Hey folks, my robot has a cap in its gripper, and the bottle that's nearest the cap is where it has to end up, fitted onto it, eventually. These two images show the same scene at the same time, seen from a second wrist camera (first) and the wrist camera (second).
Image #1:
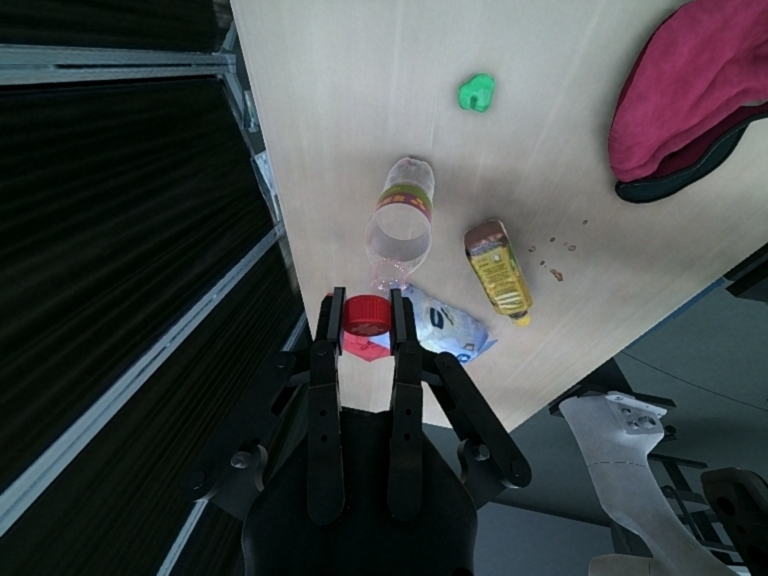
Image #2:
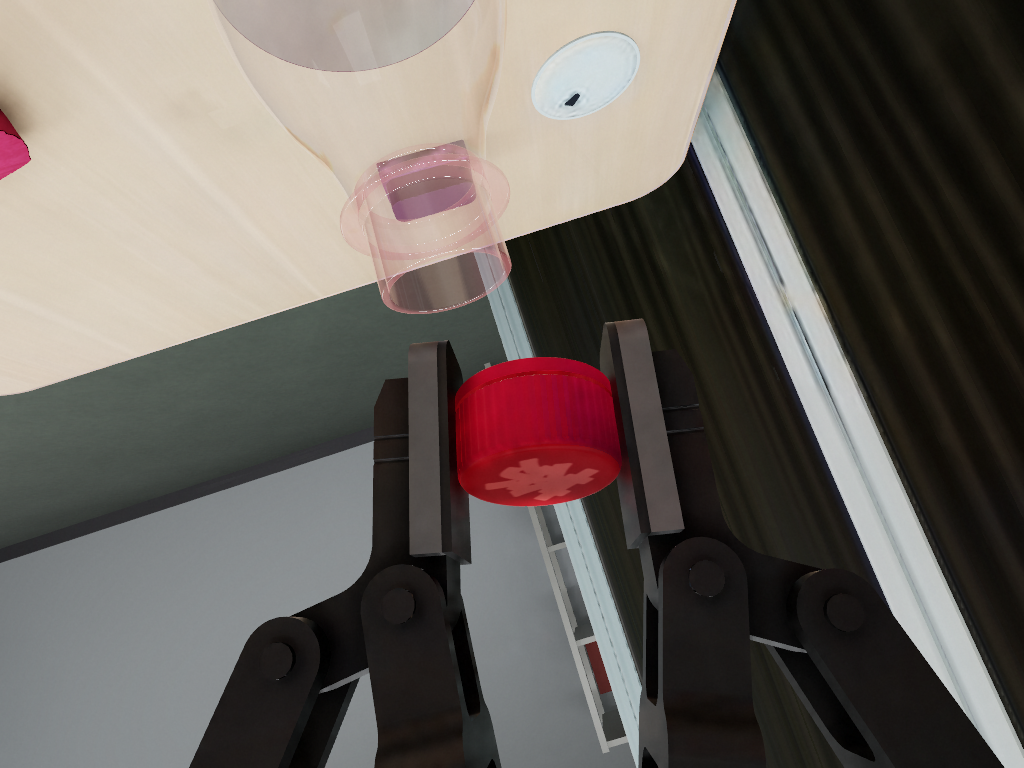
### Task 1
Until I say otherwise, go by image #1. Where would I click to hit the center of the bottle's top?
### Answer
(386, 289)
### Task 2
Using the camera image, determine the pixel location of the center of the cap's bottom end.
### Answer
(367, 305)
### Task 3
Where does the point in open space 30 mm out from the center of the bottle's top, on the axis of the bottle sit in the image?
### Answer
(378, 322)
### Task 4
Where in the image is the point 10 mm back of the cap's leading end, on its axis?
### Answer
(367, 320)
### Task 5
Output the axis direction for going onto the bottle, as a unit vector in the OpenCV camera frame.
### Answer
[0.17, -0.68, 0.72]
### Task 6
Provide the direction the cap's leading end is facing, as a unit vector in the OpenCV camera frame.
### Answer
[-0.02, -0.87, 0.49]
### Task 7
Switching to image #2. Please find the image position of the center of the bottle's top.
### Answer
(448, 284)
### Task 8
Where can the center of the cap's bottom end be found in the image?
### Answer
(533, 399)
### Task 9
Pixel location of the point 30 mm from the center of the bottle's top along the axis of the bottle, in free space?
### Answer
(493, 437)
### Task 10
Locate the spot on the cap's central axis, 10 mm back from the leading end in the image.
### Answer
(537, 447)
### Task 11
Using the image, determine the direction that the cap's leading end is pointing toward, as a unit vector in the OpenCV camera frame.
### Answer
[-0.07, -0.86, 0.51]
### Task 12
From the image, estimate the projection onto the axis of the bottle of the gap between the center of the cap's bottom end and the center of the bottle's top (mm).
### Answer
24.0
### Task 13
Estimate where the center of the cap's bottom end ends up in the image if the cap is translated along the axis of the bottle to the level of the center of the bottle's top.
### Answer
(496, 285)
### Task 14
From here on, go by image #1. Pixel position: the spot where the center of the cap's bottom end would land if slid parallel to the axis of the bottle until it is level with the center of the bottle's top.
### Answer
(374, 280)
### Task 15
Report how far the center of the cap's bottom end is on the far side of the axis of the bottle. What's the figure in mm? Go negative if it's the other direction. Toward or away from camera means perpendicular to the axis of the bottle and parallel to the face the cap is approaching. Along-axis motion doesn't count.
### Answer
-5.9
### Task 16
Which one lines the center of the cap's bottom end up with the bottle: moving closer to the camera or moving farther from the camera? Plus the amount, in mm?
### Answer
5.9 mm farther
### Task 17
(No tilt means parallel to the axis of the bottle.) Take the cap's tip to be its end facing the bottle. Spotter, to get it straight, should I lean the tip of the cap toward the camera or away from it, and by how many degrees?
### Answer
Away from the camera, 15°
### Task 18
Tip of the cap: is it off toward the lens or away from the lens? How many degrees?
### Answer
Toward the lens, 15°
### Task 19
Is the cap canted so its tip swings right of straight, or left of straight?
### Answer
Left
